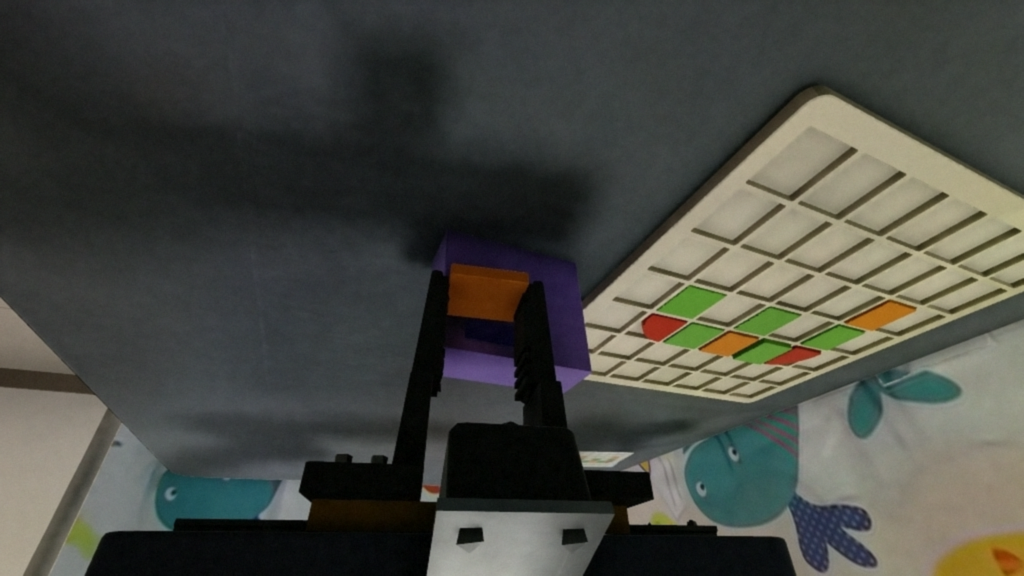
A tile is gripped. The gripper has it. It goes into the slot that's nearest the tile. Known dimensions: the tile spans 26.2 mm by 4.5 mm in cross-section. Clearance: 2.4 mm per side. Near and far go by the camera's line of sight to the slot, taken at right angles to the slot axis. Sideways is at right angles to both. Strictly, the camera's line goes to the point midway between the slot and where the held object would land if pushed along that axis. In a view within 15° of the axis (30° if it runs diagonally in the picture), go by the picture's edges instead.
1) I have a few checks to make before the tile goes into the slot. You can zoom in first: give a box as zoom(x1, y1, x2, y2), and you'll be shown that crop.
zoom(350, 210, 600, 460)
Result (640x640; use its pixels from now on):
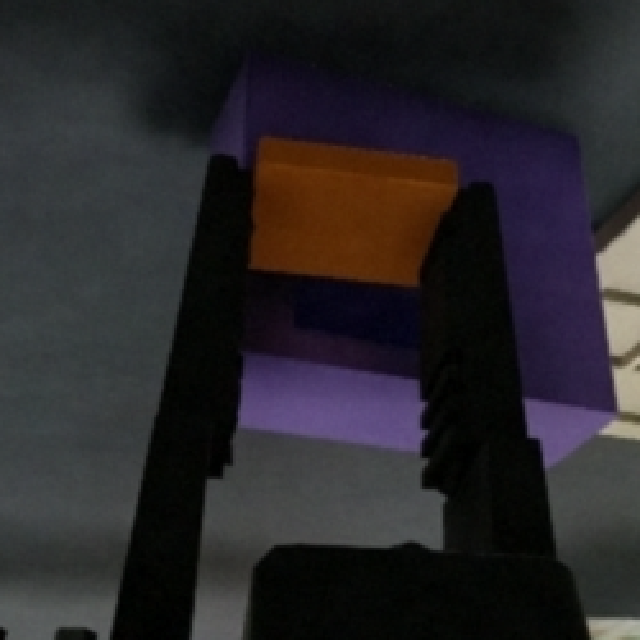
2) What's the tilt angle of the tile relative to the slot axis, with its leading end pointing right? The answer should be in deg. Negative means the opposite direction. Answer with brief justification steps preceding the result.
Leading end at (332, 265)
20 mm back along its center line: (352, 188)
If it were straight, that would be at (383, 192)
The difference has a component of 26.2 px left
At about 7.44 px/mm, that's 26.2 / 7.44 = 3.5 mm
Its tail end leans asin(3.5 / 20) = 10° that way, so its leading end points right
So: 10
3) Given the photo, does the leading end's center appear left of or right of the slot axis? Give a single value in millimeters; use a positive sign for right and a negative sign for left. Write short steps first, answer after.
Leading end at (332, 265), slot at (389, 318)
Gap along the axis ≈ 8.5 mm
Pushed straight in, it lands at (312, 292)
Its miss has a component of 75.8 px left
Scale that way ≈ 6.43 px/mm
Offset = 75.8 / 6.43 = 11.8 mm
So: -11.8
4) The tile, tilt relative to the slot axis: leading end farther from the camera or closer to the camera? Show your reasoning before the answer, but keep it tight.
Leading end at (332, 265)
20 mm back along its center line: (352, 188)
If it were straight, that would be at (383, 192)
The difference has a component of 13.8 px closer to the camera
At about 5.62 px/mm, that's 13.8 / 5.62 = 2.5 mm
Its tail end leans asin(2.5 / 20) = 7° that way, so its leading end points farther from the camera
So: farther
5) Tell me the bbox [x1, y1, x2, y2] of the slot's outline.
[293, 274, 479, 360]
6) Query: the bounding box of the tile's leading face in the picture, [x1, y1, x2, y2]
[241, 242, 418, 287]
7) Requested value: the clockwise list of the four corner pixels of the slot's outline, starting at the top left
(295, 274), (475, 309), (479, 360), (293, 327)
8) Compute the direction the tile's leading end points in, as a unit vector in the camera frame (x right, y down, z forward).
[-0.20, 0.56, 0.80]
